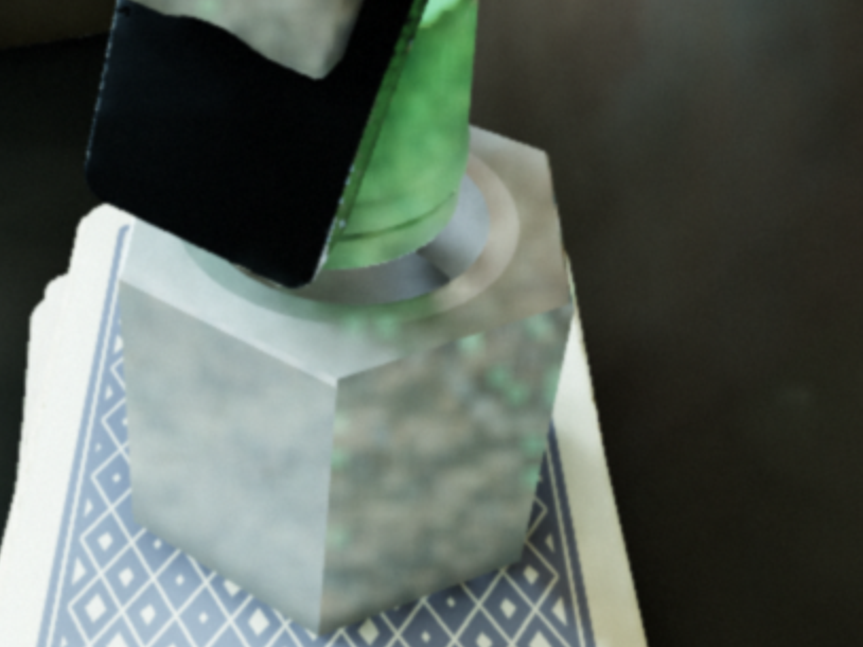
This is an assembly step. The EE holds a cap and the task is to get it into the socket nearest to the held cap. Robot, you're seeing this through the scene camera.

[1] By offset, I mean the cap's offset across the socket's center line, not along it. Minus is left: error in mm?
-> -2.1 mm
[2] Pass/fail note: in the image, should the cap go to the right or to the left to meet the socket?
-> To the right
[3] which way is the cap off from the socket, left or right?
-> left
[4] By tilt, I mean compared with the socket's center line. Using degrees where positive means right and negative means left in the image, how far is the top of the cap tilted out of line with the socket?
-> -2°
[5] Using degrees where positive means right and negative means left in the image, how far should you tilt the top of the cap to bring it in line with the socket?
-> 2°
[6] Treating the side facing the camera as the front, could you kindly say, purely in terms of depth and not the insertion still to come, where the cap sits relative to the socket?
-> Behind it
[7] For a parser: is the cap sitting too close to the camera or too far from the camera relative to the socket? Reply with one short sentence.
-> It is too far from the camera.
